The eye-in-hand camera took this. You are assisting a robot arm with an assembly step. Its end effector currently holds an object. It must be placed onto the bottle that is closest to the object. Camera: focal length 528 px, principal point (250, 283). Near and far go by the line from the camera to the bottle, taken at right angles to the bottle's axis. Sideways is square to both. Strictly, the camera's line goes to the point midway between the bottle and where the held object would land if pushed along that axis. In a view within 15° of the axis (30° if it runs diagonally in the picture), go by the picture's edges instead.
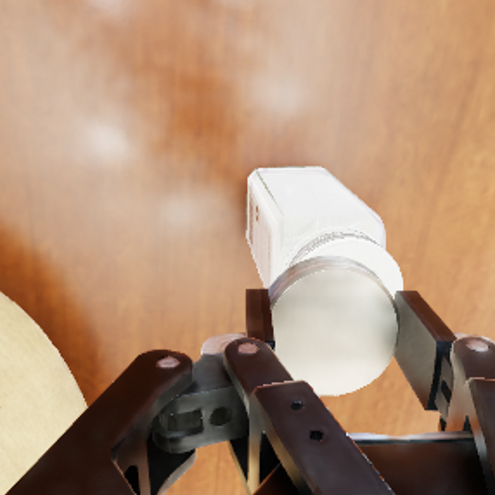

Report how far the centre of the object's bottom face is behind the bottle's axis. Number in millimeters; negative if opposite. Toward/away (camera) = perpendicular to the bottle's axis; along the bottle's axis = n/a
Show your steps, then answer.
Leading end at (325, 321), bottle at (347, 297)
Gap along the axis ≈ 5.5 mm
Pushed straight on, it lands at (321, 313)
Its miss has a component of 0.8 px away from the viewer
Scale that way ≈ 2.52 px/mm
Offset = 0.8 / 2.52 = 0.3 mm
So: 0.3
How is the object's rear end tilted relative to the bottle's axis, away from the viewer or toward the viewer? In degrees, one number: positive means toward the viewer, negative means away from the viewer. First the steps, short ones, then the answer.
Leading end at (325, 321)
10 mm back along its center line: (331, 331)
If it were straight, that would be at (334, 336)
The difference has a component of 5.5 px toward the viewer
At about 2.66 px/mm, that's 5.5 / 2.66 = 2.1 mm
Its rear end leans asin(2.1 / 10) = 12° that way, so its leading end points away from the viewer
So: 12
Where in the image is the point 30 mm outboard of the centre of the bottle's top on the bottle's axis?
(378, 344)
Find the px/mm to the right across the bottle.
3.0
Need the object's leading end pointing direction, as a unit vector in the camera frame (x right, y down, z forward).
[-0.04, -0.25, 0.97]
